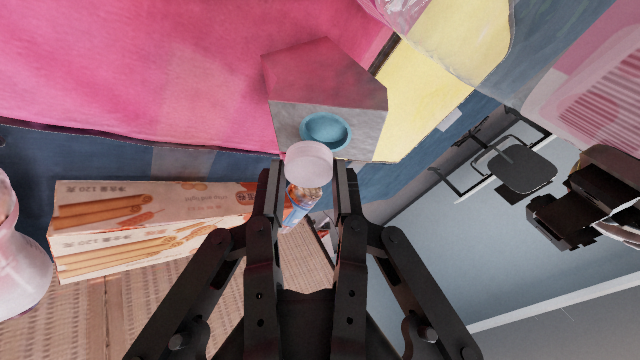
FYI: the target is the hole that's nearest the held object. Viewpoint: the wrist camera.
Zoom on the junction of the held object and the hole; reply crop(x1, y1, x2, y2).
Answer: crop(280, 80, 400, 200)
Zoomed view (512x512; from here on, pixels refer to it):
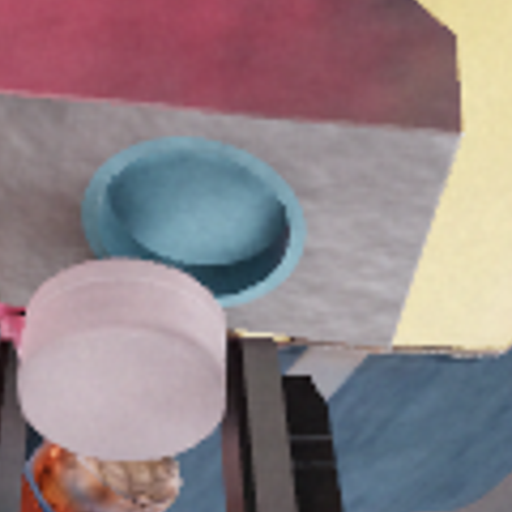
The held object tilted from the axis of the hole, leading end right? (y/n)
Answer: no
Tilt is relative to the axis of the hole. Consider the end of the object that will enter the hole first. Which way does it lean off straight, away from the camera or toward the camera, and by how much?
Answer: Away from the camera, 4°
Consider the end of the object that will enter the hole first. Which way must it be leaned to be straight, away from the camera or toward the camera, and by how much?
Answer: Toward the camera, 4°
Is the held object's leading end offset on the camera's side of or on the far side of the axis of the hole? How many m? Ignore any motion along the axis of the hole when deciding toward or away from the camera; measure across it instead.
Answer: far side, 0.0027 m
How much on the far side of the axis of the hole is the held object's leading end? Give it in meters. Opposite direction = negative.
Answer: 0.0027
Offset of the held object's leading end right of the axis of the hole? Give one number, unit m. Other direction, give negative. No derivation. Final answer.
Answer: -0.0074
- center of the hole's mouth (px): (192, 231)
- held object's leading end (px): (125, 332)
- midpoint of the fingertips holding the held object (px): (121, 405)
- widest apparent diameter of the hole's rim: 195 px
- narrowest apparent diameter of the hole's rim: 145 px
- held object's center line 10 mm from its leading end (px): (123, 380)
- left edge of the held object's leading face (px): (24, 321)
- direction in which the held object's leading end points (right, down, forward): [0.01, -0.80, 0.60]
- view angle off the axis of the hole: 43 degrees
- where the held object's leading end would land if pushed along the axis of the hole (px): (148, 233)
